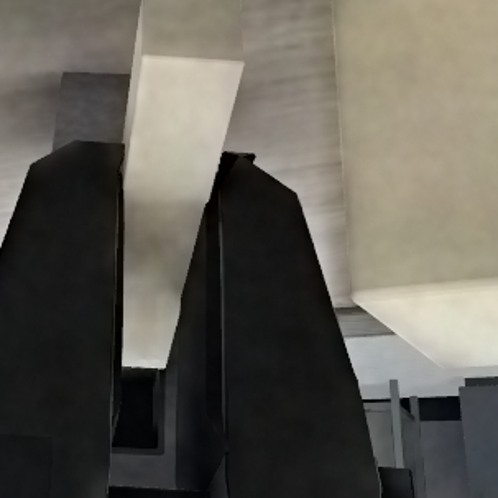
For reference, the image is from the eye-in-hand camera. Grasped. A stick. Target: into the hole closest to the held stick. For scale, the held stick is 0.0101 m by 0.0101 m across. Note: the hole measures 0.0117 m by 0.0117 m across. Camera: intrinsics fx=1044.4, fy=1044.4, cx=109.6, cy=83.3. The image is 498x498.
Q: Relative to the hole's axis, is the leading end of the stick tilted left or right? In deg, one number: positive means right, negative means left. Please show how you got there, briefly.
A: Leading end at [132, 335]
50 mm back along its center line: [170, 135]
If it were straight, that would be at [150, 234]
The difference has a component of 23.3 px right
At about 9.07 px/mm, that's 23.3 / 9.07 = 2.6 mm
Its back end leans asin(2.6 / 50) = 3° that way, so its leading end points left
Final answer: -3
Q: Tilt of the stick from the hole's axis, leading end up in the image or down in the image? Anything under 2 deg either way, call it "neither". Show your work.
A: Leading end at [132, 335]
50 mm back along its center line: [170, 135]
If it were straight, that would be at [150, 234]
The difference has a component of 103.2 px up in the image
At about 8.56 px/mm, that's 103.2 / 8.56 = 12.1 mm
Its back end leans asin(12.1 / 50) = 14° that way, so its leading end points down in the image
Final answer: Down
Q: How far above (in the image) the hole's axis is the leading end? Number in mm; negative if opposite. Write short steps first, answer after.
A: Leading end at [132, 335], hole at [120, 406]
Gap along the axis ≈ 4.8 mm
Pushed straight in, it lands at [131, 342]
Its miss has a component of 63.8 px up in the image
Scale that way ≈ 6.72 px/mm
Offset = 63.8 / 6.72 = 9.5 mm
Final answer: +9.5
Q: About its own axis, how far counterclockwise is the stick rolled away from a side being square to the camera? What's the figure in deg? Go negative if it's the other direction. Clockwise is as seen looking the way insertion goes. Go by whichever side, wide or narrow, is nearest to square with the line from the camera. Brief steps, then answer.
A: Across its leading end, its midline runs from [98, 333] to [165, 338]
Square to the camera, that would run from [99, 329] to [165, 342]
So it's rolled about 9° counterclockwise
Final answer: +9
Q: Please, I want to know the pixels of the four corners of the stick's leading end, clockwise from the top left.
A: [100, 303], [165, 307], [165, 369], [97, 365]
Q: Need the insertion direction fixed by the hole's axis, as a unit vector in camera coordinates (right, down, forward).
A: [-0.02, 0.44, 0.90]
